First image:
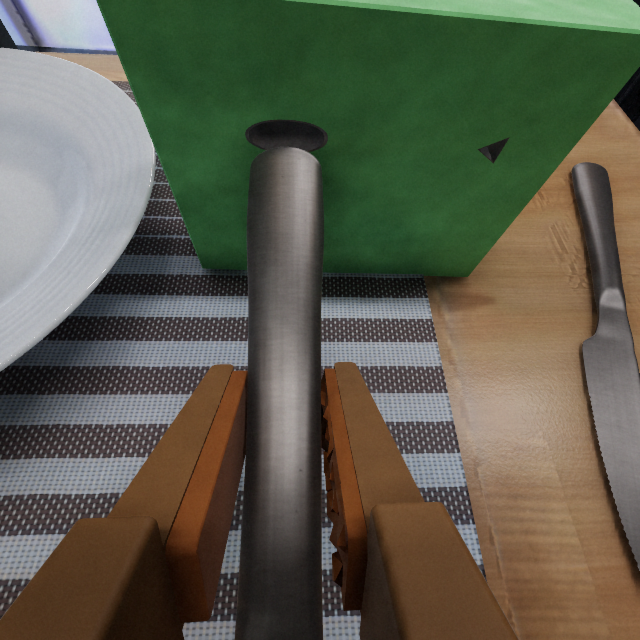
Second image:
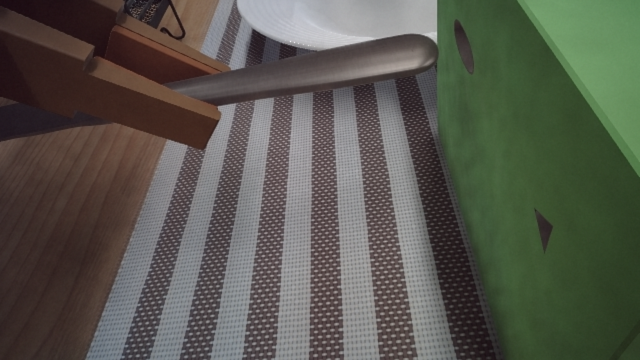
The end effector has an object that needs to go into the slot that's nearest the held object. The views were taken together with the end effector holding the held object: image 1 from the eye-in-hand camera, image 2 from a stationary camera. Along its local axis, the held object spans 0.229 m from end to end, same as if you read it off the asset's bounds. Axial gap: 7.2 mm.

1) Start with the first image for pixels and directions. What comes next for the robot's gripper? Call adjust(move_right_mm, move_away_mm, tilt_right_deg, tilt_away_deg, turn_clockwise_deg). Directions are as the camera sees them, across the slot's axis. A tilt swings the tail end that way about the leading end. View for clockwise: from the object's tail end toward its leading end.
adjust(-0.2, 0.7, -1, 1, 0)
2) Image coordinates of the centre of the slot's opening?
(286, 137)
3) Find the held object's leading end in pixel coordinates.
(286, 150)
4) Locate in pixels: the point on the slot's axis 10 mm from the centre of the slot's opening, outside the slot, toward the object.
(285, 159)
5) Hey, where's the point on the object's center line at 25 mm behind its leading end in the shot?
(285, 213)
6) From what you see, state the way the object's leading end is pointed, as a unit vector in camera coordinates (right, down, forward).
[-0.03, -0.88, 0.47]
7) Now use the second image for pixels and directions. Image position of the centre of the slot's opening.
(463, 45)
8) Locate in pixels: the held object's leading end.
(437, 48)
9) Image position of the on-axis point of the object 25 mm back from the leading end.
(351, 64)
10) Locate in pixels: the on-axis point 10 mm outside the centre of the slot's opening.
(427, 52)
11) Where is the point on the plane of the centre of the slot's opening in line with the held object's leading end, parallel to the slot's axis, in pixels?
(463, 44)
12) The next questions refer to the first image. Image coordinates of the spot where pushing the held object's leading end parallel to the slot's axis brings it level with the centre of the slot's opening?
(287, 135)
